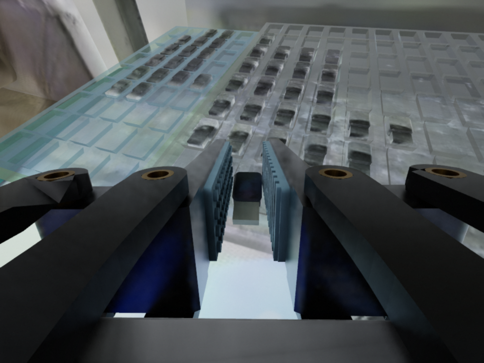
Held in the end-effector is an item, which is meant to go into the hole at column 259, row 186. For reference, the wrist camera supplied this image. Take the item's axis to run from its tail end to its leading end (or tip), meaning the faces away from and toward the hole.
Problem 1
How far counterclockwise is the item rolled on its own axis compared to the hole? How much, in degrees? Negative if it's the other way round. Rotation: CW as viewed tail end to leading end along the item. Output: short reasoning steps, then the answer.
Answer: Across its leading end, its midline runs from [233, 200] to [261, 201]
Matched to the hole, that would run from [234, 197] to [261, 204]
So it's rolled about 15° counterclockwise
So: 15
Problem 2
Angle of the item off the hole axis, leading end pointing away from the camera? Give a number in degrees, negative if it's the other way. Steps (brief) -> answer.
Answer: If it were straight, the item would be seen about 35° from end-on
It's seen about 36° from end-on
Its tail end leans 36 - 35 = 1° farther from the camera, so its leading end points closer to the camera
So: -1
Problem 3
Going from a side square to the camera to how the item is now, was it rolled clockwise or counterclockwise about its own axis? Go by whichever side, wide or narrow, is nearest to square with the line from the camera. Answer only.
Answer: Clockwise
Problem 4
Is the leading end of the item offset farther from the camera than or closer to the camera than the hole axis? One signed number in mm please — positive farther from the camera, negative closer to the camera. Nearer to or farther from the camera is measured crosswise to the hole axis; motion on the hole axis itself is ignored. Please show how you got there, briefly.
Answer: Leading end at [247, 201], hole at [259, 186]
Gap along the axis ≈ 9.9 mm
Pushed straight in, it lands at [247, 211]
Its miss has a component of 25.6 px closer to the camera
Scale that way ≈ 1.44 px/mm
Offset = 25.6 / 1.44 = 17.8 mm
So: -17.8
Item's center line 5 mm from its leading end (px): [247, 195]
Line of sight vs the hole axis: 39 degrees
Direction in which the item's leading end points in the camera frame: [0.04, 0.65, 0.76]
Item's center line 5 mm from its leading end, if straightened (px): [247, 195]
